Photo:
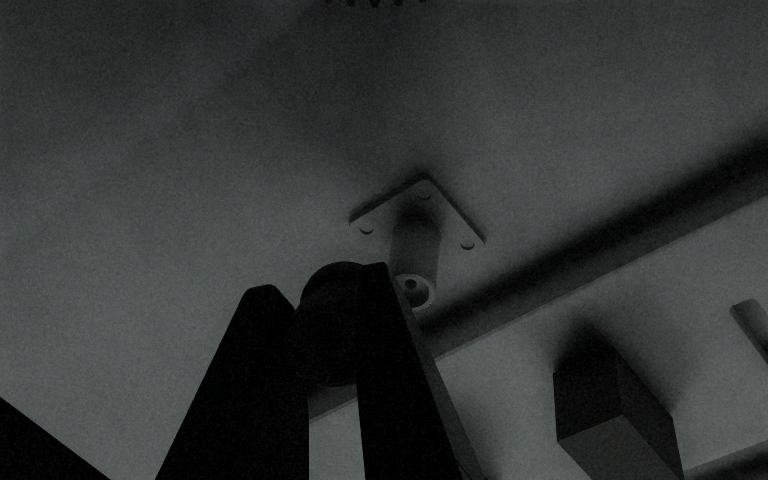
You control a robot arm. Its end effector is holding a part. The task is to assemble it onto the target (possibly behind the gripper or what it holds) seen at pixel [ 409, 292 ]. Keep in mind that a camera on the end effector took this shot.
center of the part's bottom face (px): (349, 303)
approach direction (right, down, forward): [0.10, -0.59, 0.80]
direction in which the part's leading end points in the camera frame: [0.17, -0.37, 0.92]
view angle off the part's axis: 28°
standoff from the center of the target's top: 0.002 m
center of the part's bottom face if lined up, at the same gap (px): (408, 302)
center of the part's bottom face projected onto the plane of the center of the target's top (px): (351, 293)
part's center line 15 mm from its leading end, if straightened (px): (335, 370)

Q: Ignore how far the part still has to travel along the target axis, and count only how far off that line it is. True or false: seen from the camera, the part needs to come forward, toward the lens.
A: True

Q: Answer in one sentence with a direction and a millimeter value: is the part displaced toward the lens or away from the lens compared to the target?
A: It is displaced 2 mm away from the lens.

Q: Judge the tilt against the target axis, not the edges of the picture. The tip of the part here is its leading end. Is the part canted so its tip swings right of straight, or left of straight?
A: Right

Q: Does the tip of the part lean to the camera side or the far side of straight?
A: It leans to the far side, by 14°.

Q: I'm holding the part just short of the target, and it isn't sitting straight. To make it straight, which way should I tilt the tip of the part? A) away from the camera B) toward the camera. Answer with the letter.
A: B
